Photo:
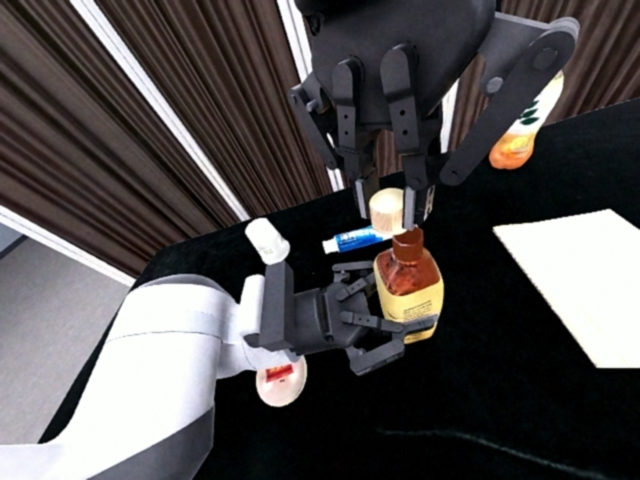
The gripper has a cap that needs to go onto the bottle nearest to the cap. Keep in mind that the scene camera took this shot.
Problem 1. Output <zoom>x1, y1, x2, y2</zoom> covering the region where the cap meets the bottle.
<zoom>330, 160, 430, 260</zoom>
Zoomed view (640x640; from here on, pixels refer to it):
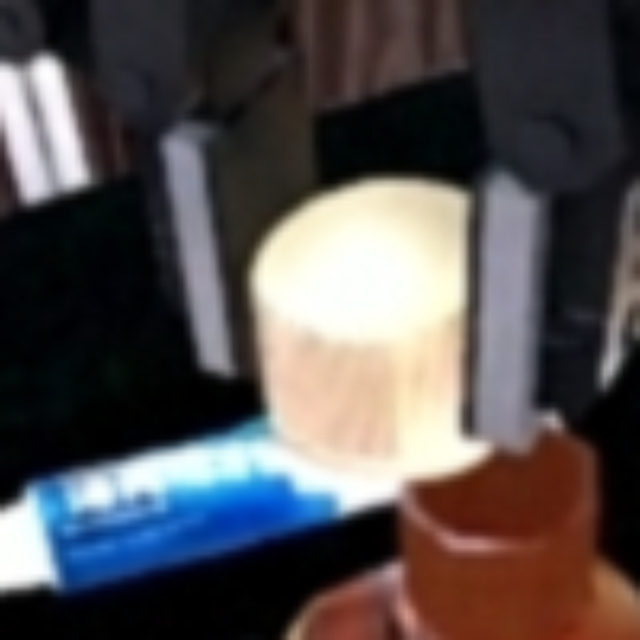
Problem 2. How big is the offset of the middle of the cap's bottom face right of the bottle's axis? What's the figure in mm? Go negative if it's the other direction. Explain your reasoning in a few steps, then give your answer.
Bottom at [390, 403], bottle at [496, 478]
Gap along the axis ≈ 3.8 mm
Pushed straight on, it lands at [392, 422]
Its miss has a component of 102.9 px left
Scale that way ≈ 8.22 px/mm
Offset = 102.9 / 8.22 = 12.5 mm
Final answer: -12.5
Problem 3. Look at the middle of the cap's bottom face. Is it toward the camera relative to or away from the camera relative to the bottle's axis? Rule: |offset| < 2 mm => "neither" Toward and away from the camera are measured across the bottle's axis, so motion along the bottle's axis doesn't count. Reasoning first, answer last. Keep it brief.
Bottom at [390, 403], bottle at [496, 478]
Gap along the axis ≈ 3.8 mm
Pushed straight on, it lands at [392, 422]
Its miss has a component of 59.4 px away from the camera
Scale that way ≈ 5.68 px/mm
Offset = 59.4 / 5.68 = 10.5 mm
Final answer: Away
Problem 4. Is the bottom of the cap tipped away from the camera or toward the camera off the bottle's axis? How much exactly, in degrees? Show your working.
Bottom at [390, 403]
20 mm back along its center line: [381, 286]
If it were straight, that would be at [383, 288]
The difference has a component of 1.9 px away from the camera
At about 5.48 px/mm, that's 1.9 / 5.48 = 0.3 mm
Its top leans asin(0.3 / 20) = 1° that way, so its bottom points toward the camera
Final answer: 1° toward
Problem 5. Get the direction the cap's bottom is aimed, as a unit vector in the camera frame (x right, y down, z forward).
[0.30, 0.65, 0.70]
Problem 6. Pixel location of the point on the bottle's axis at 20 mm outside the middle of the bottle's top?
[498, 365]
